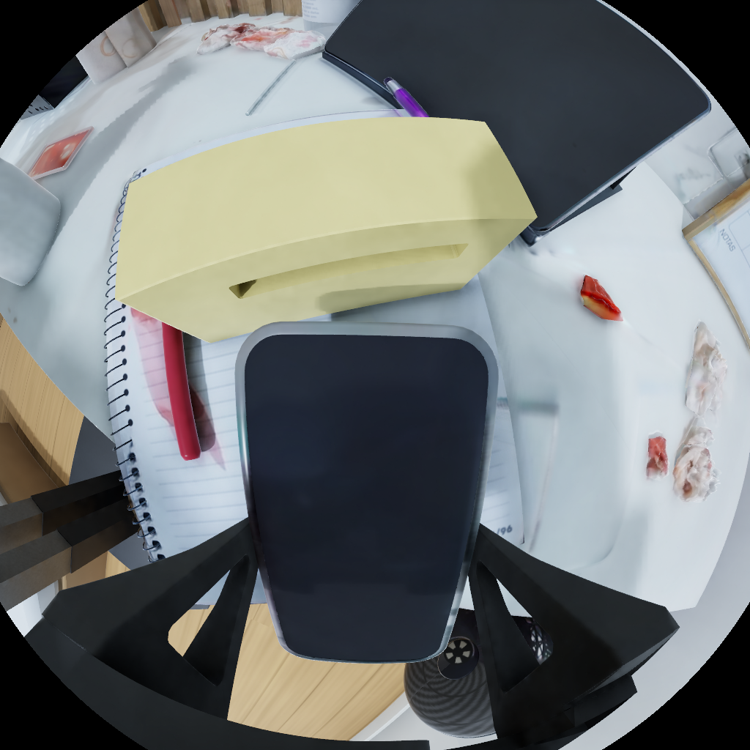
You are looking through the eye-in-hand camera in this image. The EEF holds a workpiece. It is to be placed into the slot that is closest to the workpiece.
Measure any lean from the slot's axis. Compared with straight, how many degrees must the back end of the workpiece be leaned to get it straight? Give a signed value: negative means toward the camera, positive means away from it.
-9°

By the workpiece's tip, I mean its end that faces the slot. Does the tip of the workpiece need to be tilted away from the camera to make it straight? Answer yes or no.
yes

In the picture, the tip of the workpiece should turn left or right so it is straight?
left

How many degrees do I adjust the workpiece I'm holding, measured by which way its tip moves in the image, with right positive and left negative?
-15°
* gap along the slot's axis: 20.4 mm

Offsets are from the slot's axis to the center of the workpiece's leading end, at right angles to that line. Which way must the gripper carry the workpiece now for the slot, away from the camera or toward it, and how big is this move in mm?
Away from the camera, 4.6 mm.

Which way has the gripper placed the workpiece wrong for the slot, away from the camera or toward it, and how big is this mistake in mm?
Toward the camera, 4.6 mm.
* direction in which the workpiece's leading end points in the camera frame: [0.02, -0.99, -0.11]
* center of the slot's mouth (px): (352,266)
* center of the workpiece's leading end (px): (367,322)
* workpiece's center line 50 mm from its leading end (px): (364,485)

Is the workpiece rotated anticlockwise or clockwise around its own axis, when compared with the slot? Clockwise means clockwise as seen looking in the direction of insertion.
anticlockwise

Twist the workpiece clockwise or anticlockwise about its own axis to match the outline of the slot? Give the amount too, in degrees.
clockwise, 6 degrees
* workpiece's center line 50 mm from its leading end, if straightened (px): (406,491)
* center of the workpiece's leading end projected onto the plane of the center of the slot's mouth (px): (352,259)
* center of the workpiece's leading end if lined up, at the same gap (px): (366,326)
